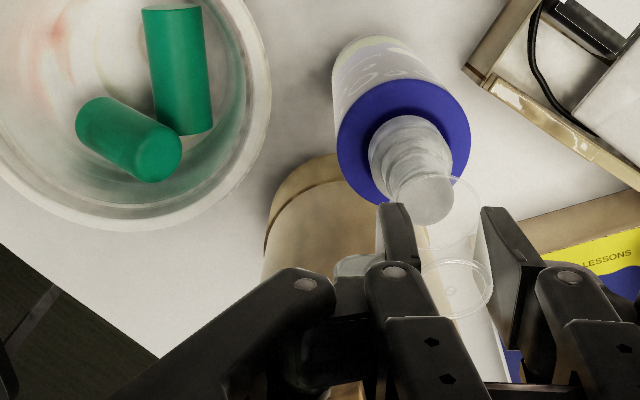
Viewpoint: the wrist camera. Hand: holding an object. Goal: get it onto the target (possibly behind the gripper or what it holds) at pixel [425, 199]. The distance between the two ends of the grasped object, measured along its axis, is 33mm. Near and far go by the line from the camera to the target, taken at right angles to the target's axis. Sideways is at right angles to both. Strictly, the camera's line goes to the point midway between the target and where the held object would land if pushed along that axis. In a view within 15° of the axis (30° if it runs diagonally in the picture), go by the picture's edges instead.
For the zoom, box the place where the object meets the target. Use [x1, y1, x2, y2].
[310, 80, 540, 310]
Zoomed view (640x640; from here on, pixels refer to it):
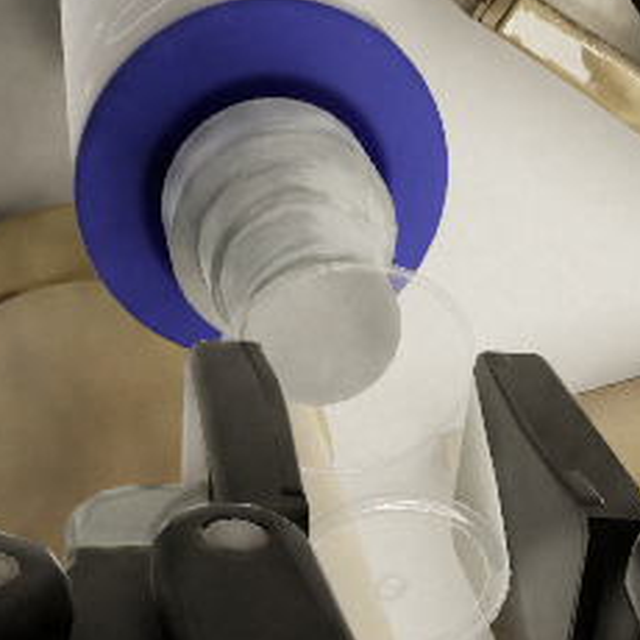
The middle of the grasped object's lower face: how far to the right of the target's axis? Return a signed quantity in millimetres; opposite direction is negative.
1
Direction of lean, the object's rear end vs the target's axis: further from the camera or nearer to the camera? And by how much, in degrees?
Further, 11°
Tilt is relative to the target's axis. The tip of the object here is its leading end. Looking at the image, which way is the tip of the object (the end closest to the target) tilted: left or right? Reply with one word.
right
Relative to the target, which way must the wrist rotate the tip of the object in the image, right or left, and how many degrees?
Left, 6 degrees
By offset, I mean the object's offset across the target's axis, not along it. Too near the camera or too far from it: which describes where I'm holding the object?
Too far from it.
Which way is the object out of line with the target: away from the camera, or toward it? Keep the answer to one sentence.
It is out of line away from the camera.
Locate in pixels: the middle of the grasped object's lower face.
[343, 370]
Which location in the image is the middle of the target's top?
[321, 333]
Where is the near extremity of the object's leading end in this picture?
[299, 269]
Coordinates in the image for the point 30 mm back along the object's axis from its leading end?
[386, 565]
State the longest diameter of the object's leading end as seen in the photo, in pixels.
267 px
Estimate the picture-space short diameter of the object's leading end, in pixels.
210 px
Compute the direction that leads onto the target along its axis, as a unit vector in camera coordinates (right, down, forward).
[0.00, -0.38, 0.93]
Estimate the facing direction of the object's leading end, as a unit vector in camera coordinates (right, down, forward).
[0.02, -0.57, 0.82]
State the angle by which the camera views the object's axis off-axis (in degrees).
37°
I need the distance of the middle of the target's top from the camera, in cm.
18.8 cm
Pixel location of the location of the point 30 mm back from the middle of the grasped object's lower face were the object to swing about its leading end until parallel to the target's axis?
[399, 504]
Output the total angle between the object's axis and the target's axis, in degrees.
13°
